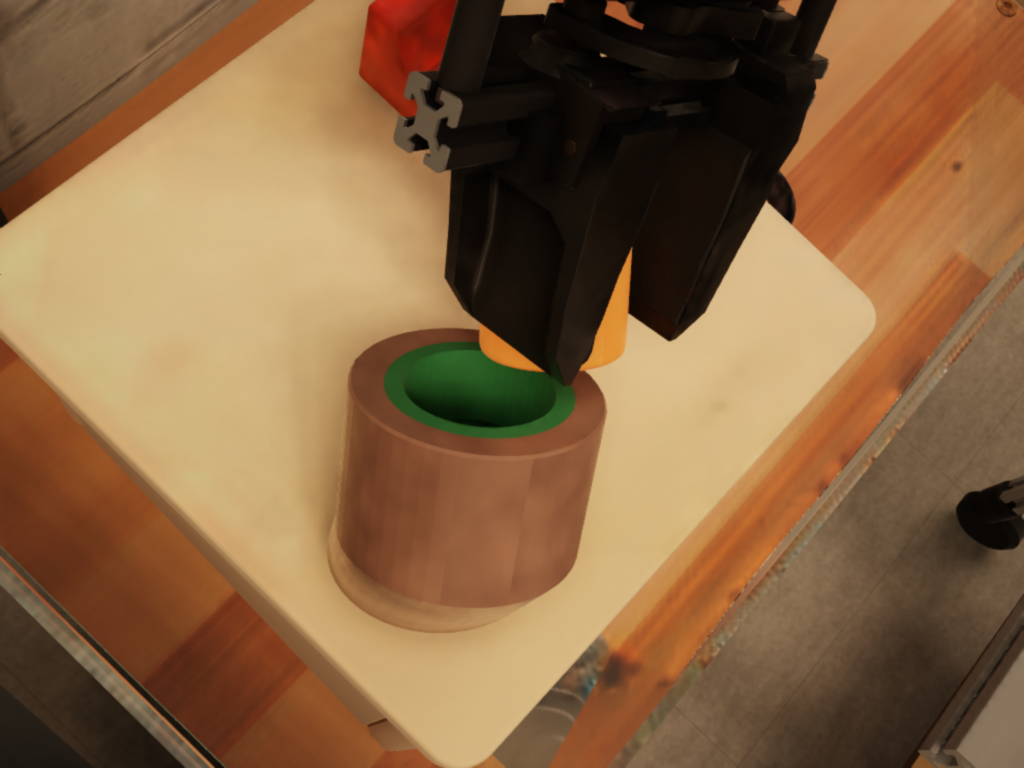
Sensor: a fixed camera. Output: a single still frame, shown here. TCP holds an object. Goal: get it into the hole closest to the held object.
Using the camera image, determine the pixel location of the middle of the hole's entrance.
(478, 386)
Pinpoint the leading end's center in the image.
(551, 349)
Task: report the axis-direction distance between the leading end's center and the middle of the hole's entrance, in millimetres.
5.3 mm
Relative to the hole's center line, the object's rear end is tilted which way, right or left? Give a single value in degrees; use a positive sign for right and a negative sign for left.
-7
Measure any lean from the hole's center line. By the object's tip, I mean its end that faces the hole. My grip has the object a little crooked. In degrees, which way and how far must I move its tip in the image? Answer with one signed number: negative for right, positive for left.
7°
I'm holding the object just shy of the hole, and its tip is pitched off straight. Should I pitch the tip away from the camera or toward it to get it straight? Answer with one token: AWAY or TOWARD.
AWAY
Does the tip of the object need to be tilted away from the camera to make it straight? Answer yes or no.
yes
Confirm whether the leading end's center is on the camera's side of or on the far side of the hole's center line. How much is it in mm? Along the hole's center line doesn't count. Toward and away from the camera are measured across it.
Far side, 8.7 mm
